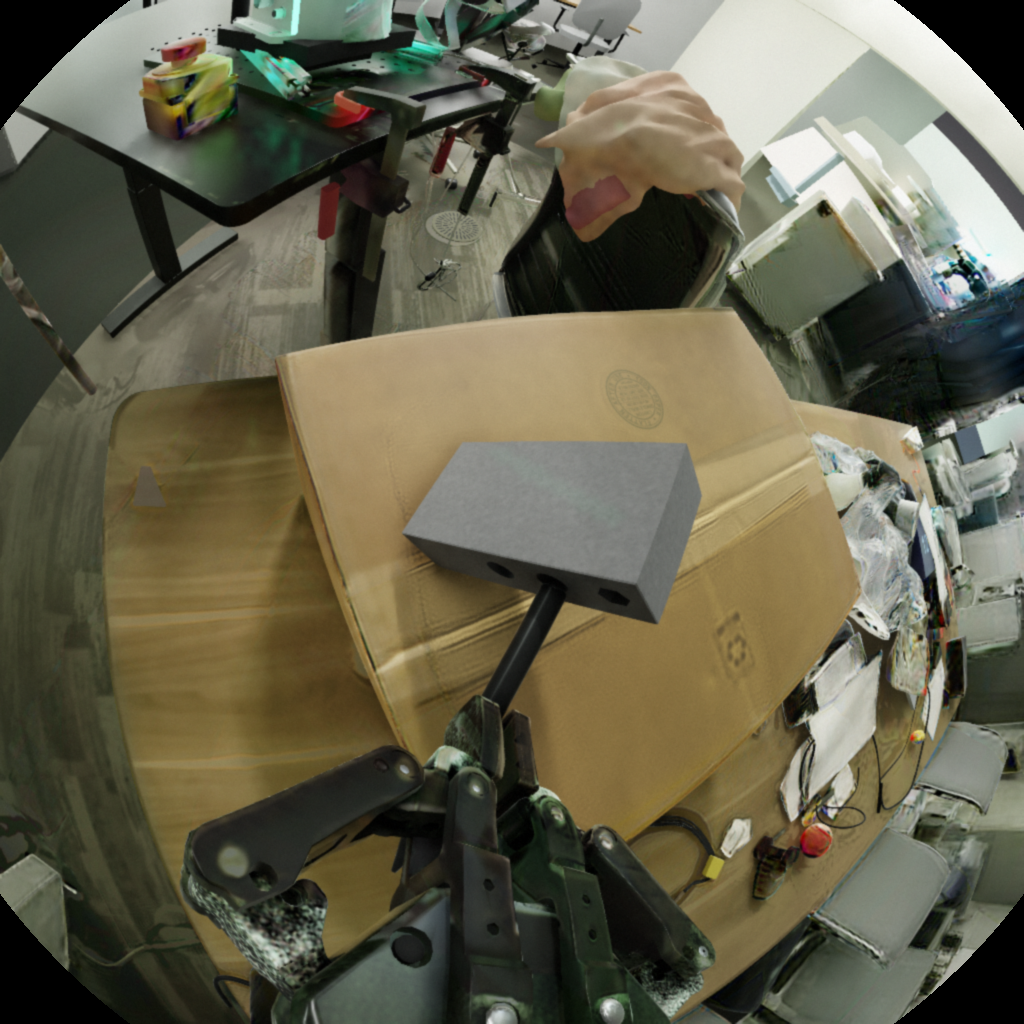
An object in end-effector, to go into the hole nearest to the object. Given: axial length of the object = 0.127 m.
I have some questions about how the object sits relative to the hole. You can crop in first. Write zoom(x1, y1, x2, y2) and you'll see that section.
zoom(490, 530, 620, 660)
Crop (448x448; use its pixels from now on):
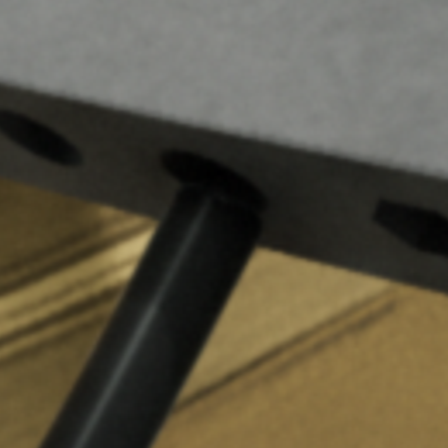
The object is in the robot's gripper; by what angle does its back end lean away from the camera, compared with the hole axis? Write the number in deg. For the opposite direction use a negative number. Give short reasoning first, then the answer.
If it were straight, the object would be seen about 72° from end-on
It's seen about 76° from end-on
Its back end leans 76 - 72 = 4° further from the camera, so its leading end points nearer to the camera
Answer: 4
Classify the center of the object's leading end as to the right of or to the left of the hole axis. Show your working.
Leading end at [226, 199], hole at [213, 182]
Gap along the axis ≈ 0.7 mm
Pushed straight in, it lands at [228, 194]
Its miss has a component of 18.7 px to the right
Scale that way ≈ 9.18 px/mm
Offset = 18.7 / 9.18 = 2.0 mm
Answer: right
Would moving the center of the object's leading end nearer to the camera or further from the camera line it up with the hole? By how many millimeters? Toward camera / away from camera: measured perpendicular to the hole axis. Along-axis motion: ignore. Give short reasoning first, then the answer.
Leading end at [226, 199], hole at [213, 182]
Gap along the axis ≈ 0.7 mm
Pushed straight in, it lands at [228, 194]
Its miss has a component of 4.6 px further from the camera
Scale that way ≈ 2.83 px/mm
Offset = 4.6 / 2.83 = 1.6 mm
Answer: nearer, 1.6 mm
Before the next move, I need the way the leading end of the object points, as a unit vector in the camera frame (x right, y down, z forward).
[0.47, -0.81, 0.34]
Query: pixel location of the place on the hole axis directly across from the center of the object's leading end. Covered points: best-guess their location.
[211, 187]
